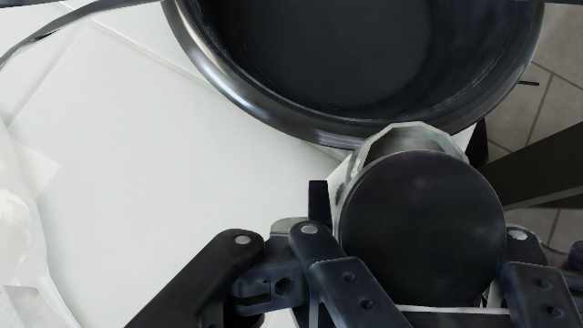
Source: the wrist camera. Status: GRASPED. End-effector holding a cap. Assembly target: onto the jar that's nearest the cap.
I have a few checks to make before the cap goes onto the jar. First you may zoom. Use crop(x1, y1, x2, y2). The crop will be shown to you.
crop(250, 18, 560, 328)
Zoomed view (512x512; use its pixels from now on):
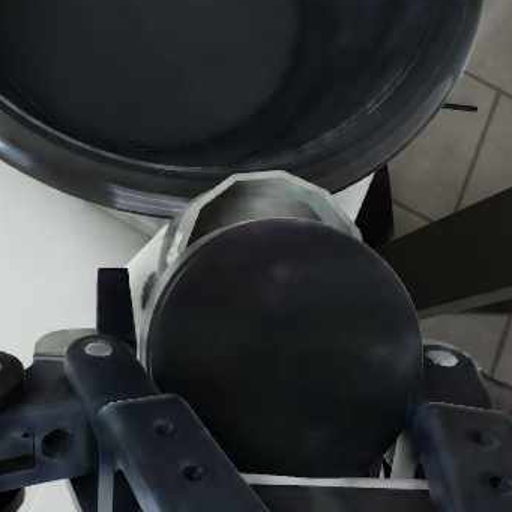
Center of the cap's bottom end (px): (267, 348)
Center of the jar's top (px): (275, 265)
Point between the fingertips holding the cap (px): (218, 307)
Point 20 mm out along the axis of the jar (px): (323, 240)
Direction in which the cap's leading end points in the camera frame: [-0.01, 0.00, 1.00]
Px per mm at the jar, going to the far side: 4.8
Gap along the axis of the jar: 9 mm
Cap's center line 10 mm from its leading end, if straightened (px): (291, 342)
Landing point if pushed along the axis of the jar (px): (247, 353)
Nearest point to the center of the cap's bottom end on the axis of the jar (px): (295, 254)
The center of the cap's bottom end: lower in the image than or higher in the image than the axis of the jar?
Lower
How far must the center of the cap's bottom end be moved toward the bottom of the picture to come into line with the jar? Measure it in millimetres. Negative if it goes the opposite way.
-13
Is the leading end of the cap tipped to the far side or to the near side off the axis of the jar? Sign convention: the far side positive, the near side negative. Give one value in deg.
11
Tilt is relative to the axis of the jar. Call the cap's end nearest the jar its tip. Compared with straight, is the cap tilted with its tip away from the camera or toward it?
It's tilted with its tip away from the camera.
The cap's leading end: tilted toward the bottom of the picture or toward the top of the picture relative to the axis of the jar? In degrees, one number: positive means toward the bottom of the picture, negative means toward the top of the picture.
-10
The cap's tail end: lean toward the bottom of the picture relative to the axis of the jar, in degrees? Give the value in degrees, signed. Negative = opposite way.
10
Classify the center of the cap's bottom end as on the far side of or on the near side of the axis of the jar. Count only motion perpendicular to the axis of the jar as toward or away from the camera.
Near side
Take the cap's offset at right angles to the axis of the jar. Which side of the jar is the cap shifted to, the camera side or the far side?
The camera side, 12 mm.
